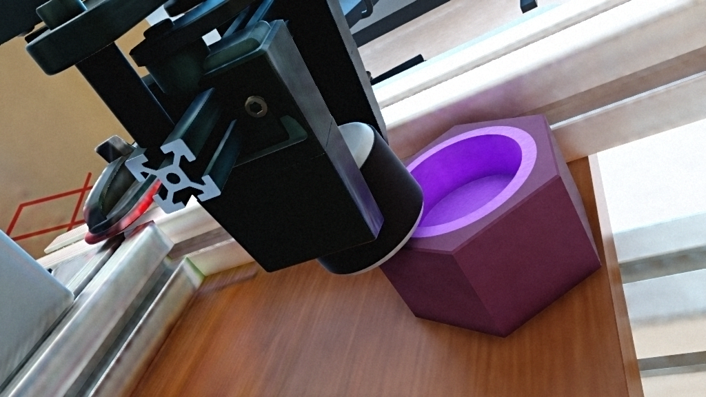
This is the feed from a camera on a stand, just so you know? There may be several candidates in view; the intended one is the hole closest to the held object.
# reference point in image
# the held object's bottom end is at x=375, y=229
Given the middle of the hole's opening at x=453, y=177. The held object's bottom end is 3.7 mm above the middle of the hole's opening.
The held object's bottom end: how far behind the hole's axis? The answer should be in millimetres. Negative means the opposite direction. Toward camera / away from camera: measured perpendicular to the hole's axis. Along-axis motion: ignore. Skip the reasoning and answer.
-8
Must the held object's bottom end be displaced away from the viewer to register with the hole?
Yes
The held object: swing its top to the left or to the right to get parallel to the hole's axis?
Right
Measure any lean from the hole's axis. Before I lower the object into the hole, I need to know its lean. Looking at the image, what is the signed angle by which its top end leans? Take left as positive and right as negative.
5.8°
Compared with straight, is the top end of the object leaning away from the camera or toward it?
Toward
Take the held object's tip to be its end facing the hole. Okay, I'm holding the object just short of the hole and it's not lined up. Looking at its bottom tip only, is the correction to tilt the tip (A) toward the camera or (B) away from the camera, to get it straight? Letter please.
A
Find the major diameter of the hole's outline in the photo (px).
143 px
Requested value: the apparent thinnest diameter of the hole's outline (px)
70 px
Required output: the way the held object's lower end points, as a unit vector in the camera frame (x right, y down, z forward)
[0.59, 0.67, 0.45]
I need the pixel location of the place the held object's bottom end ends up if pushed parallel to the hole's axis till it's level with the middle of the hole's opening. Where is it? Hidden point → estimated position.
x=382, y=240
